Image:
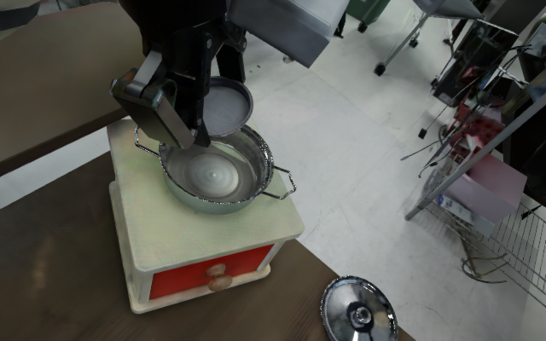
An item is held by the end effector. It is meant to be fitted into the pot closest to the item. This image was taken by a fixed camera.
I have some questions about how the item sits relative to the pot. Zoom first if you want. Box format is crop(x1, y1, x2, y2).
crop(120, 30, 360, 270)
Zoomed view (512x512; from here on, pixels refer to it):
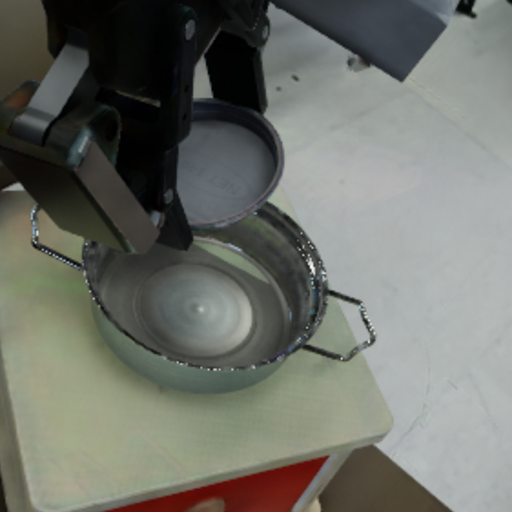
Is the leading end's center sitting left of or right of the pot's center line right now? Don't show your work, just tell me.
Left
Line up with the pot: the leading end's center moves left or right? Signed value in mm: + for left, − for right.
-14
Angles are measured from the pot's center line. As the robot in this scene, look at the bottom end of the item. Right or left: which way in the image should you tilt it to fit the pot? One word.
left
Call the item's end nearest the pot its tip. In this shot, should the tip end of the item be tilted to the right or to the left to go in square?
It should be tilted to the left.
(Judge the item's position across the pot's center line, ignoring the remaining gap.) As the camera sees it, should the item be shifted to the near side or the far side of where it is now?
the near side
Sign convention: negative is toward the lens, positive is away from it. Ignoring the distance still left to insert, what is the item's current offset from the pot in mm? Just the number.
30
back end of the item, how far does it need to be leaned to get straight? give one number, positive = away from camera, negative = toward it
+12°
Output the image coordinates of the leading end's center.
(203, 173)
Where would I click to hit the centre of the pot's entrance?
(211, 265)
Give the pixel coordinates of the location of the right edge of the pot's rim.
(324, 300)
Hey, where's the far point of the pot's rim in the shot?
(233, 188)
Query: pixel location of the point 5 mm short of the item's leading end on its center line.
(202, 165)
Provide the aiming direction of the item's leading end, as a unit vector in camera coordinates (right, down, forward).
[0.00, 0.50, 0.87]
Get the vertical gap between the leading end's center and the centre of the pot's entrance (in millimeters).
19 mm
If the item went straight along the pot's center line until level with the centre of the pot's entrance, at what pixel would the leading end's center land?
(194, 205)
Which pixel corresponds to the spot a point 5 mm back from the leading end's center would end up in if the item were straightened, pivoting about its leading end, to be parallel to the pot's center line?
(206, 164)
